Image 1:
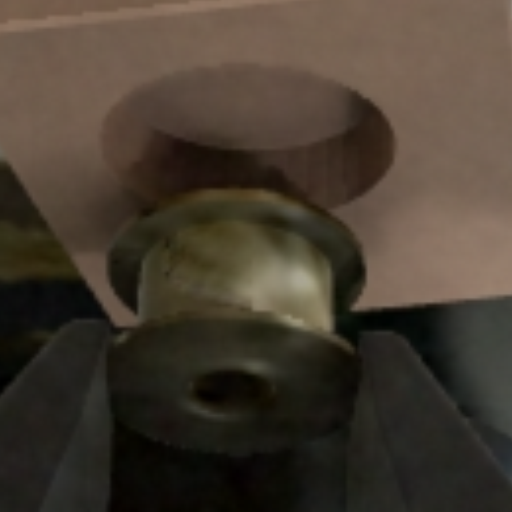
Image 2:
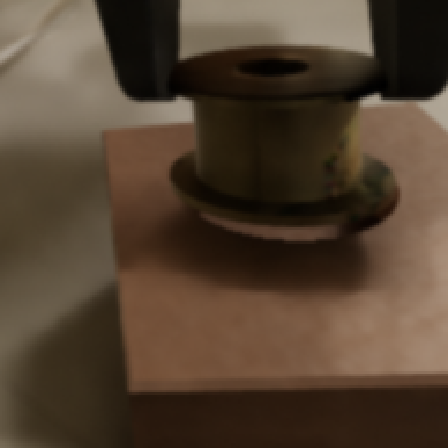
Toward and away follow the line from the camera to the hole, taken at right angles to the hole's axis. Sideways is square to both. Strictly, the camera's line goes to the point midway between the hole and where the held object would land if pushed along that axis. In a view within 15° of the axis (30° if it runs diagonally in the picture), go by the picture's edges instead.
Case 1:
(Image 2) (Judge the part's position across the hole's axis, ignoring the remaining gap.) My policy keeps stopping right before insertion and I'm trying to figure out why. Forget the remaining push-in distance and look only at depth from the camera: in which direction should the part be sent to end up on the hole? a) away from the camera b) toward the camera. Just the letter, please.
a
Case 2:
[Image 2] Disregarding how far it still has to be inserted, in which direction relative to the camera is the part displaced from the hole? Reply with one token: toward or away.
toward
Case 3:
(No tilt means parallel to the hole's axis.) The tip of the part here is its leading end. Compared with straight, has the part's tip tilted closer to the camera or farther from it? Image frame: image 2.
Closer to the camera.
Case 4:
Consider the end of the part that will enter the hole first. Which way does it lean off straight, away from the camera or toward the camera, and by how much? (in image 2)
Toward the camera, 7.3°
